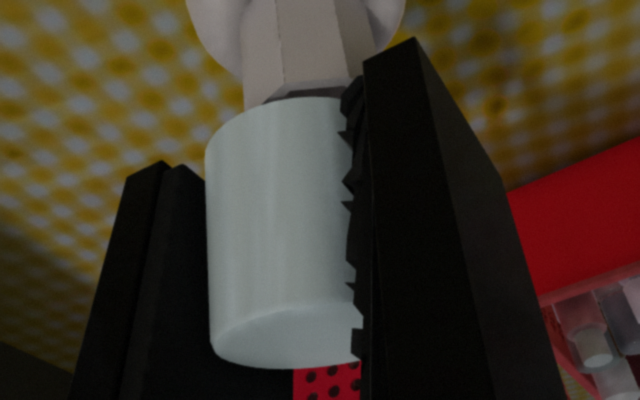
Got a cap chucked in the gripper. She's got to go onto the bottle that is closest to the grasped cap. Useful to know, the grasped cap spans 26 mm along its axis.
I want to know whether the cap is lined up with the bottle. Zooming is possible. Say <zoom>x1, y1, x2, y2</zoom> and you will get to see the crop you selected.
<zoom>120, 0, 510, 390</zoom>
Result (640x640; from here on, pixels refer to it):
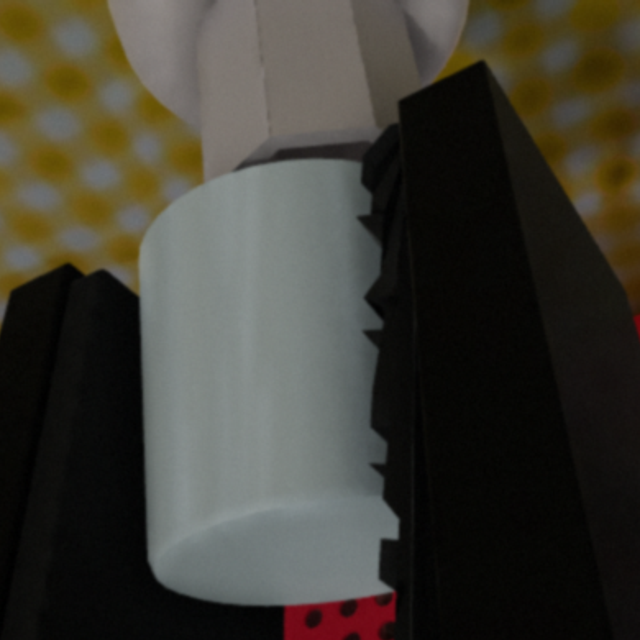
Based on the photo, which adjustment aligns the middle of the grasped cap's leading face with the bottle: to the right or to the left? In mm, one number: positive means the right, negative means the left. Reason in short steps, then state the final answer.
Leading end at [296, 253], bottle at [326, 218]
Gap along the axis ≈ 1.9 mm
Pushed straight on, it lands at [294, 236]
Its miss has a component of 33.4 px to the left
Scale that way ≈ 12.01 px/mm
Offset = 33.4 / 12.01 = 2.8 mm
=> 2.8
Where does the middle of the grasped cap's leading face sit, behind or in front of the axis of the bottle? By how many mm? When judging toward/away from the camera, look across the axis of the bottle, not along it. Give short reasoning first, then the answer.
Leading end at [296, 253], bottle at [326, 218]
Gap along the axis ≈ 1.9 mm
Pushed straight on, it lands at [294, 236]
Its miss has a component of 14.5 px away from the viewer
Scale that way ≈ 8.13 px/mm
Offset = 14.5 / 8.13 = 1.8 mm
=> 1.8 mm behind
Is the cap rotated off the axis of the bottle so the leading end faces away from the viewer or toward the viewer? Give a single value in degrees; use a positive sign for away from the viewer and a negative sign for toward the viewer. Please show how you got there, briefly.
If it were straight, the cap would be seen about 49° from end-on
It's seen about 57° from end-on
Its tail end leans 57 - 49 = 8° away from the viewer, so its leading end points toward the viewer
=> -8
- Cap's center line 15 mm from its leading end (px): [316, 419]
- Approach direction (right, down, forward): [-0.11, -0.80, 0.59]
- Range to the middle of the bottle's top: 8.3 cm
